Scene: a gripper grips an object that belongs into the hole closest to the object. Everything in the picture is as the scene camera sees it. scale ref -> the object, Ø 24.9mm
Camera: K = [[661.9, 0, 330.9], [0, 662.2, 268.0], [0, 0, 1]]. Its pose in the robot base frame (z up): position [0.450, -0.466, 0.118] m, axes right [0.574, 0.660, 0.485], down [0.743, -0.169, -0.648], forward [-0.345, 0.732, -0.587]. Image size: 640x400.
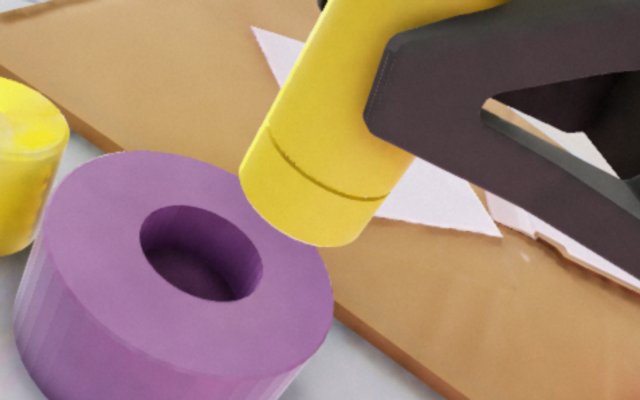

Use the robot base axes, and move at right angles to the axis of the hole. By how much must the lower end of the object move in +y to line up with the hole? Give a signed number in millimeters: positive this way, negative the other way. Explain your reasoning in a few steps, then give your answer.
Move right ≈ -10.8 mm, along [0.82, 0.57, 0.00]
Move away from the camera ≈ 2.4 mm, along [-0.57, 0.82, 0.00]
y: -10.8 × 0.57 + 2.4 × 0.82 = -4.2 mm
=> -4.2
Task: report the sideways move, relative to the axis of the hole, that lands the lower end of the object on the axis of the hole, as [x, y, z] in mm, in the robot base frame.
[-10.2, -4.2, 0.0]
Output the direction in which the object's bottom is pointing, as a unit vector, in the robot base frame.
[0.00, 0.02, -1.00]
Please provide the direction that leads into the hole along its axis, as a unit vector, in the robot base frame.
[0.00, 0.00, -1.00]
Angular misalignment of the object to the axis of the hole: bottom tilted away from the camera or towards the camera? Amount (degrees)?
Away, 1°
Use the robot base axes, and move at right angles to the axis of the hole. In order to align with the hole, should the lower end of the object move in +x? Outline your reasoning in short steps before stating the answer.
Move right ≈ -10.8 mm, along [0.82, 0.57, 0.00]
Move away from the camera ≈ 2.4 mm, along [-0.57, 0.82, 0.00]
x: -10.8 × 0.82 + 2.4 × -0.57 = -10.2 mm
=> No
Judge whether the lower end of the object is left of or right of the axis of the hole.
Right
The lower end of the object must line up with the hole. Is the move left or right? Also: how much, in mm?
Left, 10.8 mm
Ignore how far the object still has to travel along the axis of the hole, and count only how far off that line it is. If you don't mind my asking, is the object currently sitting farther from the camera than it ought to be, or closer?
closer
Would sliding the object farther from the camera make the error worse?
No
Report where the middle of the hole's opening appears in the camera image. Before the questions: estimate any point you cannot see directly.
[203, 251]
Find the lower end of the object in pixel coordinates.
[300, 199]
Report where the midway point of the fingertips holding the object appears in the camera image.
[348, 23]
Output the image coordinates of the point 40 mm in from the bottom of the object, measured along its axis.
[422, 7]
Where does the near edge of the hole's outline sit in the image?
[178, 289]
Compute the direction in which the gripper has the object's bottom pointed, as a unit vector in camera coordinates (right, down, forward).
[-0.48, 0.64, 0.60]
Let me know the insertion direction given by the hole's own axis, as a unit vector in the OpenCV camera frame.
[-0.49, 0.65, 0.59]
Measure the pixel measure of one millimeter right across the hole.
4.9
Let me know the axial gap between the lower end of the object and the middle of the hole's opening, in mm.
24.7 mm
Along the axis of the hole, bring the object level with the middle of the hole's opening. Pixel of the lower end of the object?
[245, 284]
